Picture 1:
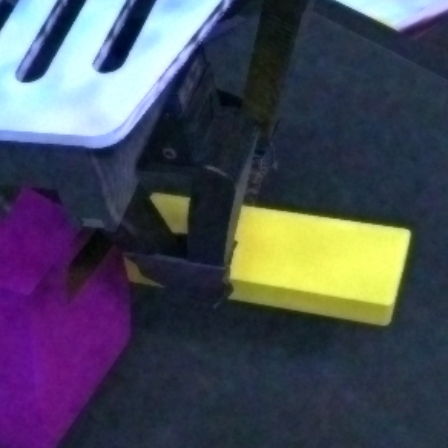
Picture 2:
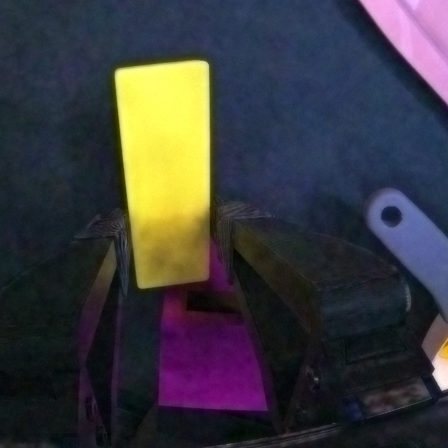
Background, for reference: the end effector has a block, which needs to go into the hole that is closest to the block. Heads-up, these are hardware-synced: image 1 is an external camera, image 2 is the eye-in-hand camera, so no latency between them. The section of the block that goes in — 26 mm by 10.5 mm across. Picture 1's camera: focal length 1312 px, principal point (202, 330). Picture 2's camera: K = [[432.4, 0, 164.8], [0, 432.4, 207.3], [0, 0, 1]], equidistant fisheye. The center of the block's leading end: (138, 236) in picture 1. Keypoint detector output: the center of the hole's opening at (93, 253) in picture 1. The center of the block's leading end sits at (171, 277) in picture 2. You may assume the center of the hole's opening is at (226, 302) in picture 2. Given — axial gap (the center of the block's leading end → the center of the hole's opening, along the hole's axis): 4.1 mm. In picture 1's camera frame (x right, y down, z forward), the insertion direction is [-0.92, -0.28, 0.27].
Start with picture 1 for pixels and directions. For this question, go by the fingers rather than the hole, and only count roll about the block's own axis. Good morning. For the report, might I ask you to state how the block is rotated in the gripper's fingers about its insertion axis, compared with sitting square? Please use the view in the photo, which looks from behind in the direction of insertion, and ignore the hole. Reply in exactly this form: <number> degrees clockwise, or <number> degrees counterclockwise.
3 degrees counterclockwise
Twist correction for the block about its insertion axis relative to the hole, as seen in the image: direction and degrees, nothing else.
clockwise 12°
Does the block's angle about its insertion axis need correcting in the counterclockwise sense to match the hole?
No.
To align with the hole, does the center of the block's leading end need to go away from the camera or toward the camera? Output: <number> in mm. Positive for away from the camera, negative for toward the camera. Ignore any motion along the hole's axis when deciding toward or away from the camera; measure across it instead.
-19.7
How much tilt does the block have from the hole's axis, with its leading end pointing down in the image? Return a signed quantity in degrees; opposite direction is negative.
+7
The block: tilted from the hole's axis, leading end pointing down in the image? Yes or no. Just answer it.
yes
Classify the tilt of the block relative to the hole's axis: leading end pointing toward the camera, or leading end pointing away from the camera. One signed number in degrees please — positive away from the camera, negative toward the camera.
+1
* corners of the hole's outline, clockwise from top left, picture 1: (114, 206), (116, 240), (70, 301), (68, 266)
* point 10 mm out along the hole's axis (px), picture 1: (126, 263)
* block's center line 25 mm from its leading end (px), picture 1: (221, 249)
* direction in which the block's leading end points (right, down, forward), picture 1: [-0.94, -0.17, 0.29]
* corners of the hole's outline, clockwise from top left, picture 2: (187, 290), (263, 294), (266, 314), (186, 310)
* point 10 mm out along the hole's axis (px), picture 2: (229, 278)
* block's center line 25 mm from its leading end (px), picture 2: (168, 218)
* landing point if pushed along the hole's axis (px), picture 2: (171, 286)
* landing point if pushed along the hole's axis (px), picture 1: (125, 232)
